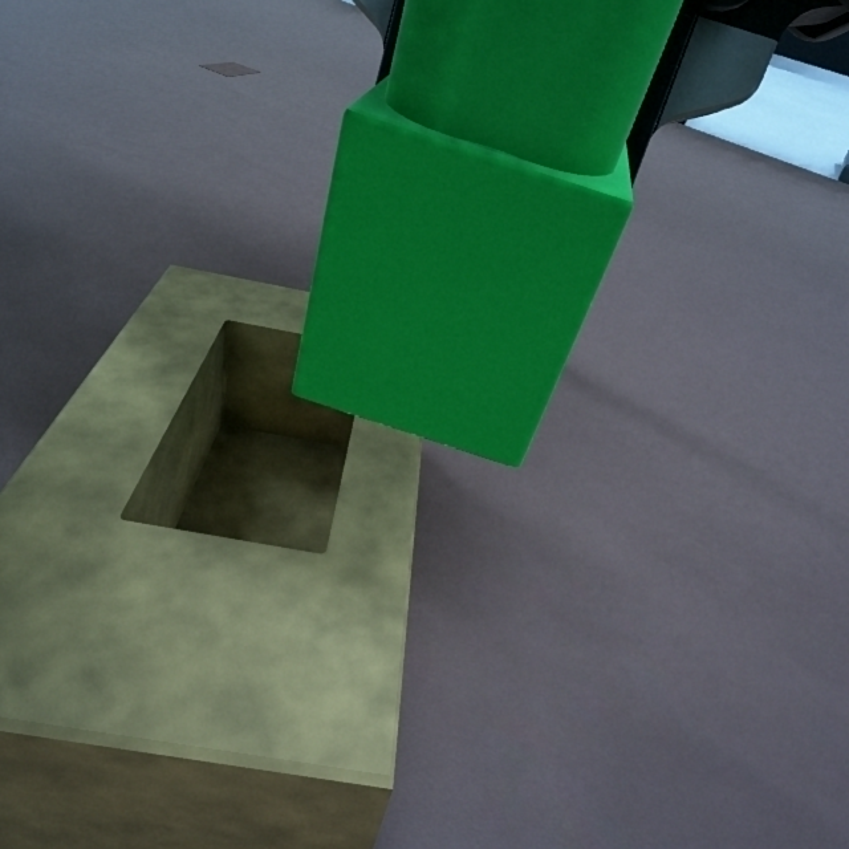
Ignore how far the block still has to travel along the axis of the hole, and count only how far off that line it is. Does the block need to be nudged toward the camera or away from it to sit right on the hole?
Away from it
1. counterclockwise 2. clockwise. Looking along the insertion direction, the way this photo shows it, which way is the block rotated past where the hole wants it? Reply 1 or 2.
2
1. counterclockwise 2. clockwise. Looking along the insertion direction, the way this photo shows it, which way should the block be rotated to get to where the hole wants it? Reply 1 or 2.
1
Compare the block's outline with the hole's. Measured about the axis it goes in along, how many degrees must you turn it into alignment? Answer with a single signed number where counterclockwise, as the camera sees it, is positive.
+8 degrees
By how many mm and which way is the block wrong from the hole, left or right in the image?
27.9 mm right
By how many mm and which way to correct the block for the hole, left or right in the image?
27.9 mm left
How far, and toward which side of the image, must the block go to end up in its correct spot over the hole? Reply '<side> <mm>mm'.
left 27.9mm
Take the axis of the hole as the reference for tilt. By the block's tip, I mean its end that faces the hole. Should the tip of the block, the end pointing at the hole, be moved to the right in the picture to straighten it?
Yes
